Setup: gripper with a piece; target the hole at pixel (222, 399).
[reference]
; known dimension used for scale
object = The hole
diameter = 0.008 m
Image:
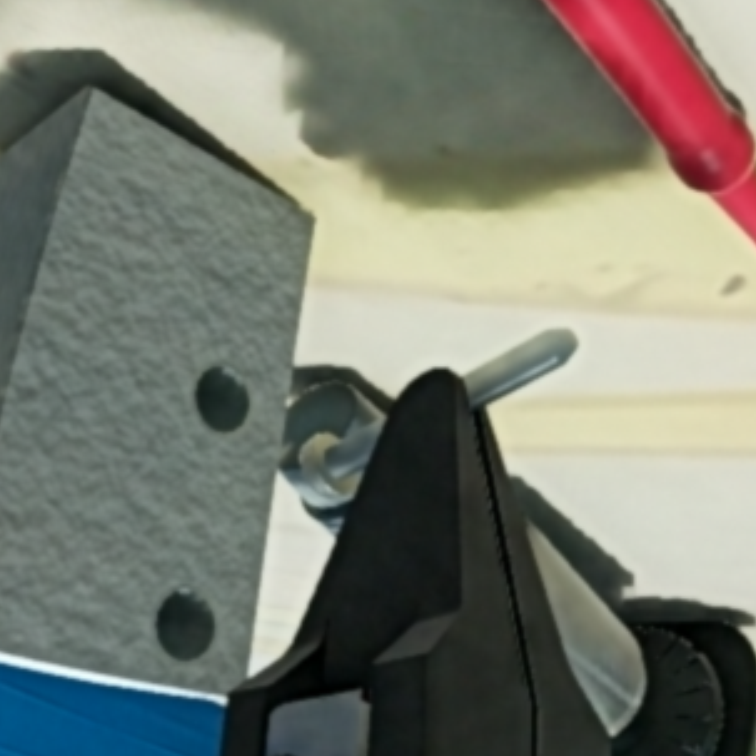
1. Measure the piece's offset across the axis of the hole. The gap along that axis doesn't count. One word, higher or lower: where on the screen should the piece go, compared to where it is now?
higher
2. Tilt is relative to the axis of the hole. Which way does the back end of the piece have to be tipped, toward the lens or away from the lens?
Toward the lens
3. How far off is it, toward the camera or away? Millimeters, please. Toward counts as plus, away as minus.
+1.8 mm
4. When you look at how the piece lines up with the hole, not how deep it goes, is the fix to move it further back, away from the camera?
Yes
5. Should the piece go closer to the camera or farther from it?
Farther
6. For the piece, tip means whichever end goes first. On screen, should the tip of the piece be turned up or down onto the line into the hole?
up
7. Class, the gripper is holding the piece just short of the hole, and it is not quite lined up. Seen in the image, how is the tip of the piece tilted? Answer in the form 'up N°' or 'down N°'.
down 15°
